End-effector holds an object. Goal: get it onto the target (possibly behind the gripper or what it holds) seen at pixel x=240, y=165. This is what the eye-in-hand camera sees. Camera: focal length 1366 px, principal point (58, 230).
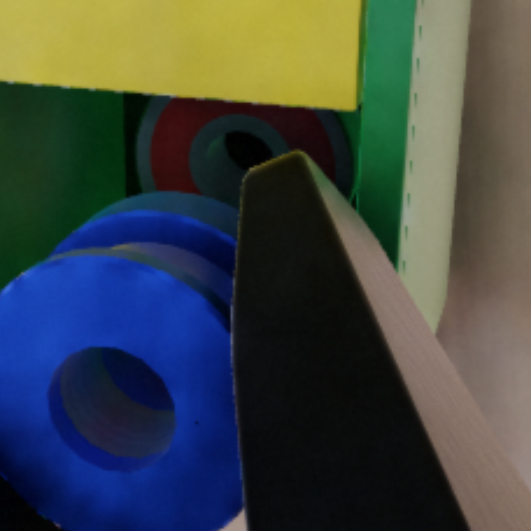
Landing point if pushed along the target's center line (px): (262, 206)

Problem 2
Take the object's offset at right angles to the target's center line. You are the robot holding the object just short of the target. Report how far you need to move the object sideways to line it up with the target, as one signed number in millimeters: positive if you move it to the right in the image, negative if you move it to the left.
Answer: -2 mm

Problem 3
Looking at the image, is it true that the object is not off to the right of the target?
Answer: No

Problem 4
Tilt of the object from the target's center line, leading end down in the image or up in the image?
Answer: Down

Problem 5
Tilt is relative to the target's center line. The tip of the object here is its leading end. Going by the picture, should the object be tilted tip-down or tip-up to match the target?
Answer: tip-up

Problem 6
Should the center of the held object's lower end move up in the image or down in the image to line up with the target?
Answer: Up

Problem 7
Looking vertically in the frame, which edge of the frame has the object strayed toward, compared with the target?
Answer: The bottom edge
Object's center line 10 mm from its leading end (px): (133, 383)
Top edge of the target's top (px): (246, 55)
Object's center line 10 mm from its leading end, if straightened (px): (136, 395)

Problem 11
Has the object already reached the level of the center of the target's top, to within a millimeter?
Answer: No

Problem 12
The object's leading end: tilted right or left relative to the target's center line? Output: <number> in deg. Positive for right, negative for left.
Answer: 1.4
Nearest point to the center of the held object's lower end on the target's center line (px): (155, 278)
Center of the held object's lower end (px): (182, 326)
